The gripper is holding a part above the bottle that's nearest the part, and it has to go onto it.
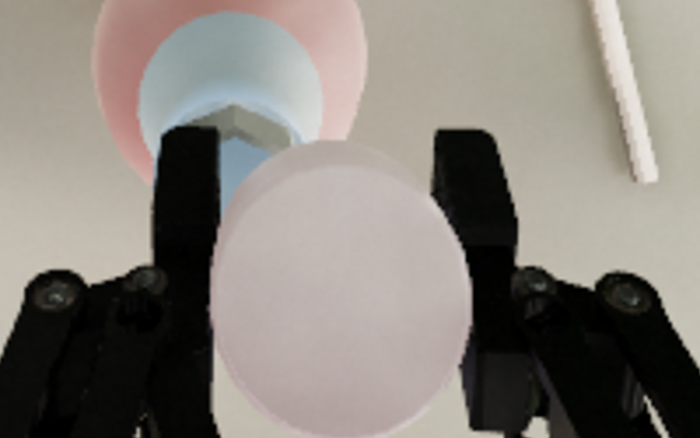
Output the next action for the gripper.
Swing the part's rear end 9° away from the camera, pivoting on its leading end. Shift the part 13 mm left and 3 mm away from the camera. Then guide it straight on.
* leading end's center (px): (332, 265)
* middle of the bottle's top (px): (233, 211)
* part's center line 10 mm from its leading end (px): (337, 286)
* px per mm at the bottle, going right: 6.7
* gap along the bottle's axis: 32 mm
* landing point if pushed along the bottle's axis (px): (313, 177)
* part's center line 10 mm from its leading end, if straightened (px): (339, 300)
